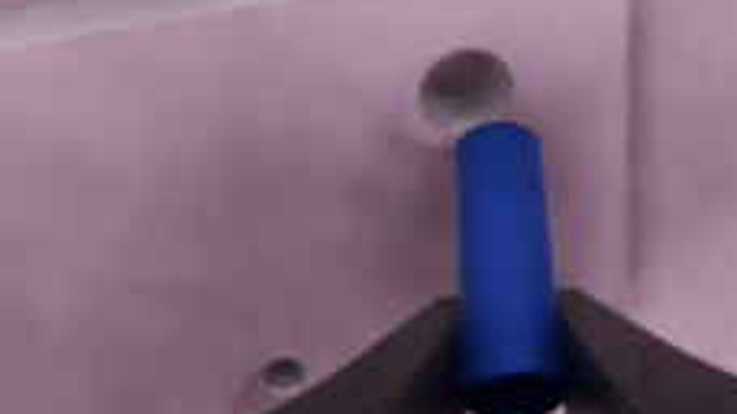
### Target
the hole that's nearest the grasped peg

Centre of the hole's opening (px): [466, 93]
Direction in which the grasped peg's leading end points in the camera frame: [-0.04, -0.80, 0.61]
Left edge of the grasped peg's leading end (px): [455, 160]
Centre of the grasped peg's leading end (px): [498, 150]
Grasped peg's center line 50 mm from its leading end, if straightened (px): [580, 338]
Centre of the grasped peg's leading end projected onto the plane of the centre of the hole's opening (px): [489, 129]
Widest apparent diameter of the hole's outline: 96 px
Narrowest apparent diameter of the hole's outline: 82 px
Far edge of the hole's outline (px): [482, 129]
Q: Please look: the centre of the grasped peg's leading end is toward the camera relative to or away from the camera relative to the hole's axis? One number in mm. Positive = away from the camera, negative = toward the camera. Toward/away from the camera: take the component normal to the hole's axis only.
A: 9.3
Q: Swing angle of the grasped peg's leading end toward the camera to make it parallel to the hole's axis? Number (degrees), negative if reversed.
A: -11
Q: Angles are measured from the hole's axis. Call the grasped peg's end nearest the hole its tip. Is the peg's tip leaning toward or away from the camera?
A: It's leaning toward the camera.
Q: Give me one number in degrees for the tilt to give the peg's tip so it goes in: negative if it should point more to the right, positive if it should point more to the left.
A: +15°
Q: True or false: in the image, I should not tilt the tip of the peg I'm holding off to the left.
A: False
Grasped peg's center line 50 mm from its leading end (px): [513, 399]
